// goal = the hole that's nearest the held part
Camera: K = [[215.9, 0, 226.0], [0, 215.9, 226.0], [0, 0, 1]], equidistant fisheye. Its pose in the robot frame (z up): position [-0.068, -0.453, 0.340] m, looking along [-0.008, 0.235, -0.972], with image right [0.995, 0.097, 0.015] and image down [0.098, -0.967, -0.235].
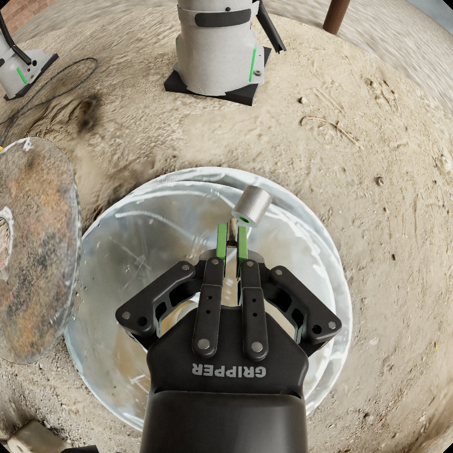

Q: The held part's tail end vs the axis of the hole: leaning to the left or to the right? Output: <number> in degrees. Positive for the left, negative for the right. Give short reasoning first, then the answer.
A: Leading end at (233, 218)
20 mm back along its center line: (231, 241)
If it were straight, that would be at (221, 238)
The difference has a component of 10.1 px to the right
At about 1.17 px/mm, that's 10.1 / 1.17 = 8.6 mm
Its tail end leans asin(8.6 / 20) = 25° that way, so its leading end points to the left
So: -25
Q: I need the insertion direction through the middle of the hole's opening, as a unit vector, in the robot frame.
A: [0.42, 0.91, 0.00]
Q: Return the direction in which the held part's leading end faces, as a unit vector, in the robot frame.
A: [-0.02, 1.00, -0.01]
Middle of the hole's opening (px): (244, 219)
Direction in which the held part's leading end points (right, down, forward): [0.08, -0.97, 0.24]
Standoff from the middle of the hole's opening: 2.9 mm
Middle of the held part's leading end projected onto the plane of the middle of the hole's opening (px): (235, 216)
